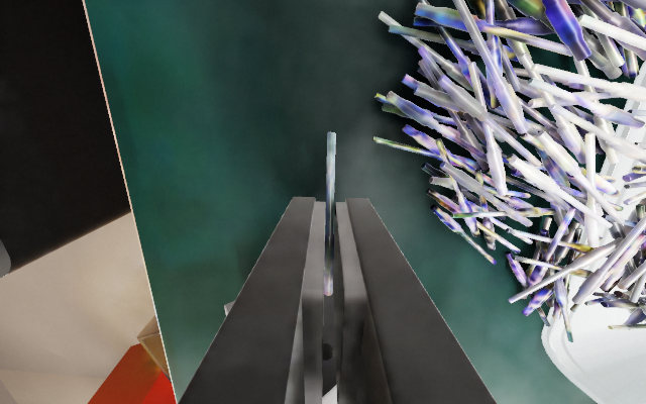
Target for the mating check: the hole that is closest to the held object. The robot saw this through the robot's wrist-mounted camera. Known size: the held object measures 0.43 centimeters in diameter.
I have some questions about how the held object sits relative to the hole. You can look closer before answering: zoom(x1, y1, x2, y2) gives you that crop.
zoom(170, 170, 390, 390)
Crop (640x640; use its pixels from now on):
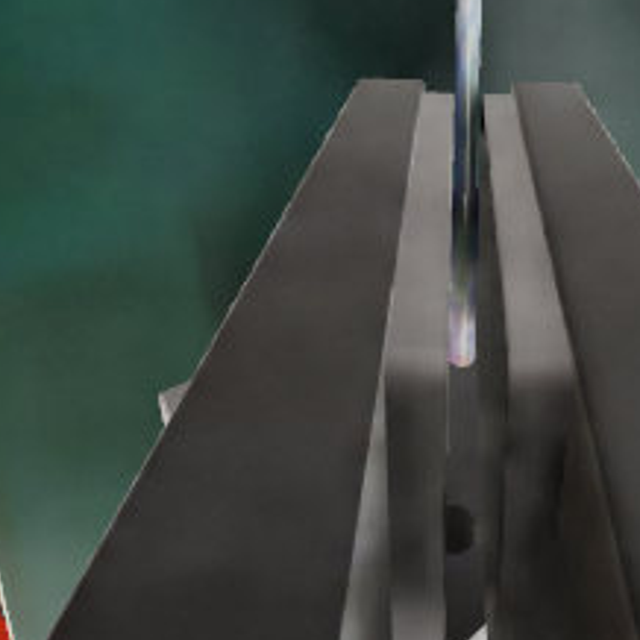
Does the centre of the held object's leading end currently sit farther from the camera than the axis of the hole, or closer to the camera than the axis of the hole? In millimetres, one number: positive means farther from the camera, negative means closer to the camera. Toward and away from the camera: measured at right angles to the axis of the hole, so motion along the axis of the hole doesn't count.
8.5
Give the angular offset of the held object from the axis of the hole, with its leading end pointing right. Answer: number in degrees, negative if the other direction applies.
1
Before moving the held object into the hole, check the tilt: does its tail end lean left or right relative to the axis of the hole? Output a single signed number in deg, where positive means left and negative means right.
1
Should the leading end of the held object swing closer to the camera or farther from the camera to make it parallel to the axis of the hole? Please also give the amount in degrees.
Farther, 4°
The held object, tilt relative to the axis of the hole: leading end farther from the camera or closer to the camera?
Closer
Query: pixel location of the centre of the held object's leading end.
[461, 358]
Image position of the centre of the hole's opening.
[453, 528]
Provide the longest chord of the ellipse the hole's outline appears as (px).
50 px
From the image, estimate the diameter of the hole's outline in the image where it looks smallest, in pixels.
47 px
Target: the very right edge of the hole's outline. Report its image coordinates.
[477, 530]
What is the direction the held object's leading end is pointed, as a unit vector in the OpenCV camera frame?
[-0.01, 0.95, 0.31]
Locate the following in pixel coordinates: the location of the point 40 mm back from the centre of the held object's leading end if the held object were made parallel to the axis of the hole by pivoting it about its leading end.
[476, 21]
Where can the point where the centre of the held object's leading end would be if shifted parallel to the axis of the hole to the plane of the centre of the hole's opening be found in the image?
[456, 459]
